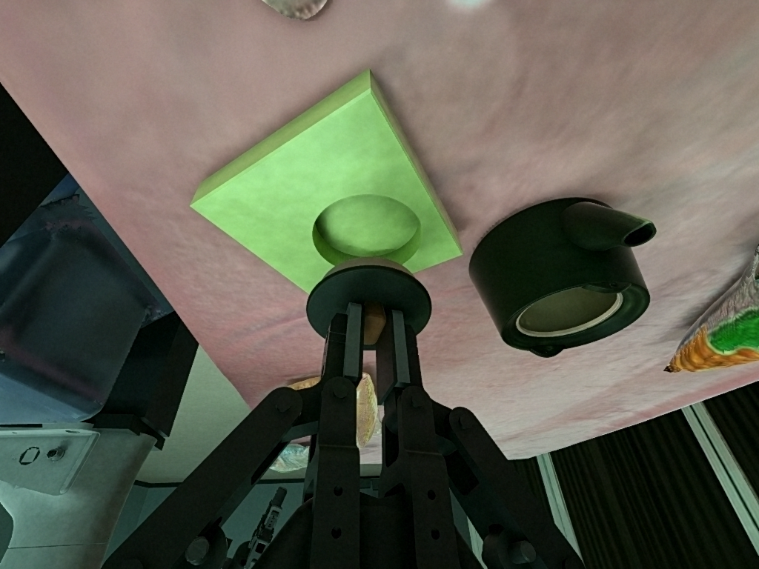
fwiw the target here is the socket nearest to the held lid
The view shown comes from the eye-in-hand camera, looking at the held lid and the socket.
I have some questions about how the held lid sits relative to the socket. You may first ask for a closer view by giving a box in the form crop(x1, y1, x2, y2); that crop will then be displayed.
crop(280, 150, 500, 370)
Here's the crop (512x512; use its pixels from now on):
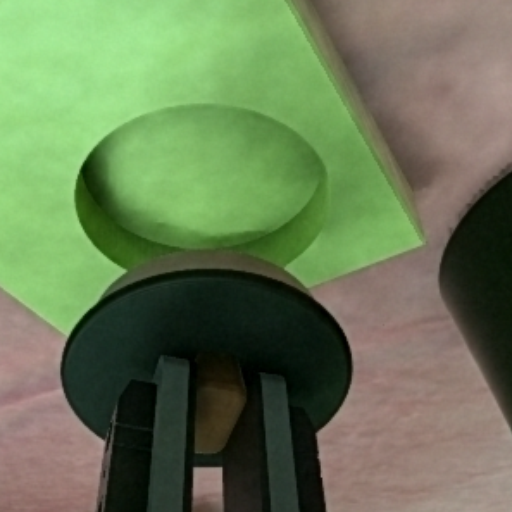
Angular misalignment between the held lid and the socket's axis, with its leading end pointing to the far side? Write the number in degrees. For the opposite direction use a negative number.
9.0
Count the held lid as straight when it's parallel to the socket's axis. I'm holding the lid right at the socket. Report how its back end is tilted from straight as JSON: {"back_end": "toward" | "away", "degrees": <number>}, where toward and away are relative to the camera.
{"back_end": "toward", "degrees": 9.0}
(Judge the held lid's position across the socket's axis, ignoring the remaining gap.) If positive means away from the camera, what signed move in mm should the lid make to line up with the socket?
-5 mm
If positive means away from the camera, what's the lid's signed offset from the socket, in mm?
+5 mm
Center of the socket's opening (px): (203, 208)
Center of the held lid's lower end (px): (207, 337)
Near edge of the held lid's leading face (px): (204, 246)
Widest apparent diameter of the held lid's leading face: 234 px
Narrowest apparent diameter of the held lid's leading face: 163 px
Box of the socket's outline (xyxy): [75, 103, 330, 287]
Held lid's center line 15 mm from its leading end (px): (207, 389)
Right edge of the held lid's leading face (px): (322, 335)
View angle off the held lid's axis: 46.0 degrees
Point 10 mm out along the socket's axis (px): (204, 238)
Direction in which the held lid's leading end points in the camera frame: [-0.03, -0.70, 0.72]
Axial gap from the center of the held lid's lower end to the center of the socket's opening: 35 mm
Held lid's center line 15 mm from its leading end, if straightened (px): (208, 396)
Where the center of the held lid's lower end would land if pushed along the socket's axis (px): (204, 222)
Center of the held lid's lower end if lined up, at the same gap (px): (206, 324)
